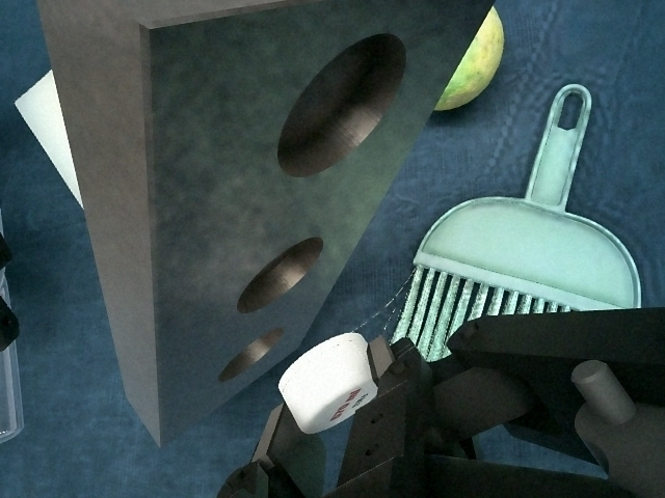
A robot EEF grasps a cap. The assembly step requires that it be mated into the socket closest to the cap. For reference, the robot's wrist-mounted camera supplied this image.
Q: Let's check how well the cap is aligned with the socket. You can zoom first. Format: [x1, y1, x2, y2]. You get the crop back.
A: [140, 130, 430, 420]
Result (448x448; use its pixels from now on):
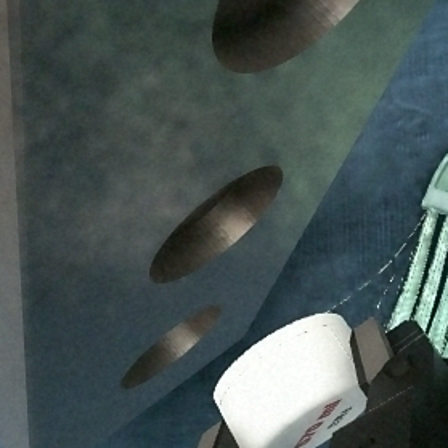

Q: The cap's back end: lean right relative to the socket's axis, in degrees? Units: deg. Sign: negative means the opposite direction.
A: -7.6

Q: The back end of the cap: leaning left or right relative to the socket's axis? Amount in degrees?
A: left, 7.6°

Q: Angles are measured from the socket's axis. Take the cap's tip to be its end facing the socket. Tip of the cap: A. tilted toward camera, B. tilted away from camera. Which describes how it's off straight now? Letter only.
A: B

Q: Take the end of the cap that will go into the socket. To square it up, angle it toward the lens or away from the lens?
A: Toward the lens

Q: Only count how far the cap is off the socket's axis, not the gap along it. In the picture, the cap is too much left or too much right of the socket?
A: Too much left

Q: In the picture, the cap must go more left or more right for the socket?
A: More right

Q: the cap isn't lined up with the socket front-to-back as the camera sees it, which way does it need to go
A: forward, toward the camera

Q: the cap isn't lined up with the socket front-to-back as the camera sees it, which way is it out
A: back, away from the camera

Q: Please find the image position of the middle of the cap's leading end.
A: [279, 358]

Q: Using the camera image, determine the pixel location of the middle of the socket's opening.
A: [219, 226]

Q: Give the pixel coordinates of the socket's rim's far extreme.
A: [232, 244]

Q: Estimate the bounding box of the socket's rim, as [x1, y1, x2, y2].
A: [149, 165, 283, 283]

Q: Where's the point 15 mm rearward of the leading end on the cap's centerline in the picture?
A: [315, 417]

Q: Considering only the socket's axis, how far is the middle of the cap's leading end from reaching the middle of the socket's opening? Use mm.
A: 29.1 mm

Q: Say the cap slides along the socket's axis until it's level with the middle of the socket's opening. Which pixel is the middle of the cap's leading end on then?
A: [197, 260]

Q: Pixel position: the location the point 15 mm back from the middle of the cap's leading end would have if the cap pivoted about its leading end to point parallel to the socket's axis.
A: [325, 413]
